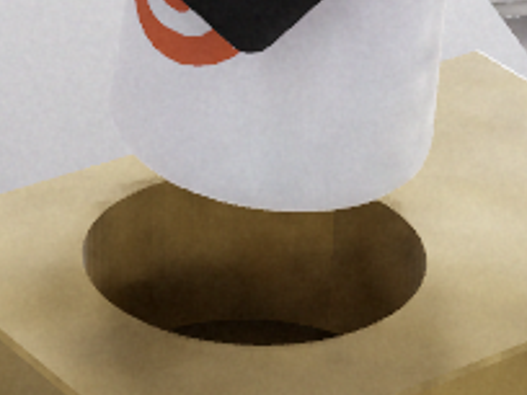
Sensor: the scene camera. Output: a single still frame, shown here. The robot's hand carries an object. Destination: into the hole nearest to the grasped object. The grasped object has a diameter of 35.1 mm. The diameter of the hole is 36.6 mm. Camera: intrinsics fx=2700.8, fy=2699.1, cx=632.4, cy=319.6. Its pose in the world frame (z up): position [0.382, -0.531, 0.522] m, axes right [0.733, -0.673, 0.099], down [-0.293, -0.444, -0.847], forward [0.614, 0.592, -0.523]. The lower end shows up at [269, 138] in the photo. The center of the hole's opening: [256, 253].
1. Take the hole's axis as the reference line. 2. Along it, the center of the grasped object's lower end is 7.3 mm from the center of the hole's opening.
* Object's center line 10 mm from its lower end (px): [280, 57]
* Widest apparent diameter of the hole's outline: 344 px
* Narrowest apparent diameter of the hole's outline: 174 px
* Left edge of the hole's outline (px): [82, 247]
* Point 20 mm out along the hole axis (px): [261, 87]
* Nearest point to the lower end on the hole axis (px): [258, 194]
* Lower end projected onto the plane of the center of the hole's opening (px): [267, 196]
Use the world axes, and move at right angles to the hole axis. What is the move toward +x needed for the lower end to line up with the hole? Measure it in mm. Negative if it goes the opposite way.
-8
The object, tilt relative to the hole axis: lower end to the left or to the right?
Left
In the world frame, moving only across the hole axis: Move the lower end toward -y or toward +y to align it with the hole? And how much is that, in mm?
-y, 9 mm
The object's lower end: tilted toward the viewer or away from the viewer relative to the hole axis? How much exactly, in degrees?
Away, 0.7°
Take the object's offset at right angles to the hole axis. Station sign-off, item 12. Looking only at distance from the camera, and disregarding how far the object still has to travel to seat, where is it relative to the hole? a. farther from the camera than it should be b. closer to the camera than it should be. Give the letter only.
a
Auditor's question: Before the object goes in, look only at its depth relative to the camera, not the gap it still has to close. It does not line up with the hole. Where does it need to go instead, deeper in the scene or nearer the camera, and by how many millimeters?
Nearer the camera, 12 mm
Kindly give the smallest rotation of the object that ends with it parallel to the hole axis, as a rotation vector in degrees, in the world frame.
[-4, -4, 0]
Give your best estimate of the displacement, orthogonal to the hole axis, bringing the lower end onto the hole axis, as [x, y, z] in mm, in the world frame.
[-8.2, -9.4, 0.0]
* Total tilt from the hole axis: 5.1°
